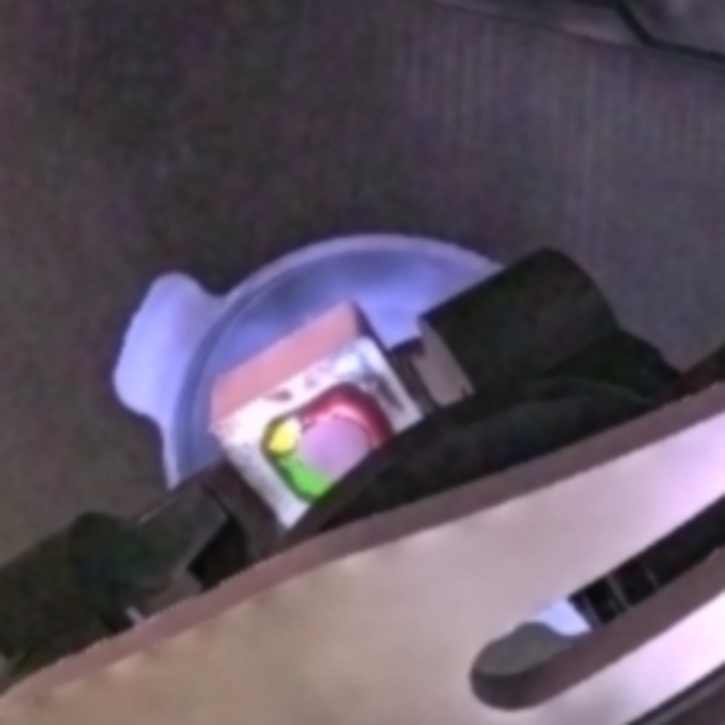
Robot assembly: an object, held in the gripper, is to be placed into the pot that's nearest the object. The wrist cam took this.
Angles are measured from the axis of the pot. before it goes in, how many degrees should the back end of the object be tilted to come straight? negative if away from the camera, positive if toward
+9°
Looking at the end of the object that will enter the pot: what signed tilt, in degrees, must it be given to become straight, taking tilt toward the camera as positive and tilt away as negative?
-9°
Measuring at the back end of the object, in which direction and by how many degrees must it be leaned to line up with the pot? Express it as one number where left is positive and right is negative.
+18°
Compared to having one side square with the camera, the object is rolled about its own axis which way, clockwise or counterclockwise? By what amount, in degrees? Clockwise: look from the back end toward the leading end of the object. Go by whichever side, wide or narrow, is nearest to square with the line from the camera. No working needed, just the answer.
Counterclockwise, 21°
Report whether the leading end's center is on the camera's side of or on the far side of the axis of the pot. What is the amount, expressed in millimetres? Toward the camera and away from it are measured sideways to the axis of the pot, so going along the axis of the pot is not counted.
Camera's side, 15.5 mm
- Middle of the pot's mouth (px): [384, 471]
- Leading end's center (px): [322, 399]
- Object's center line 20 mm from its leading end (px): [331, 443]
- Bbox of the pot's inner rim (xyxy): [179, 250, 599, 654]
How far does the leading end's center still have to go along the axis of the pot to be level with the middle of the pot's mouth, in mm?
Can't tell exactly from this far: probably 6 to 25 mm. A closer look would help.
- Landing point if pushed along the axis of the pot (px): [328, 389]
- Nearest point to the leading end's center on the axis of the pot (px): [381, 486]
